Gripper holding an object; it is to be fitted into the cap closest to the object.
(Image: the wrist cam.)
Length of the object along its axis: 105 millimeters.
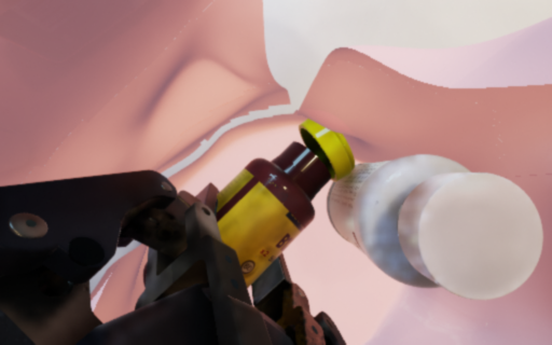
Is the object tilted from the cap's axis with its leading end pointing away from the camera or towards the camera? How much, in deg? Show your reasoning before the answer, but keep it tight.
If it were straight, the object would be seen about 81° from end-on
It's seen about 75° from end-on
Its tail end leans 81 - 75 = 6° towards the camera, so its leading end points away from the camera
So: 6 degrees away
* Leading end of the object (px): (311, 161)
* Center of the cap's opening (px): (317, 153)
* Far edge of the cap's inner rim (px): (312, 156)
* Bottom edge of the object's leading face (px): (329, 179)
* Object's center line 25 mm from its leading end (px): (281, 191)
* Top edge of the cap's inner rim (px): (300, 128)
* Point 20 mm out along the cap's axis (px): (288, 172)
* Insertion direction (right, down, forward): [0.84, -0.54, 0.02]
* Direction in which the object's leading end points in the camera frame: [0.71, -0.70, 0.13]
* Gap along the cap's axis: 5.3 mm
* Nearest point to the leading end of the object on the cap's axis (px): (309, 158)
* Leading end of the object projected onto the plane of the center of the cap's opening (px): (318, 156)
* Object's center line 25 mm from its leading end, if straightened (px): (275, 184)
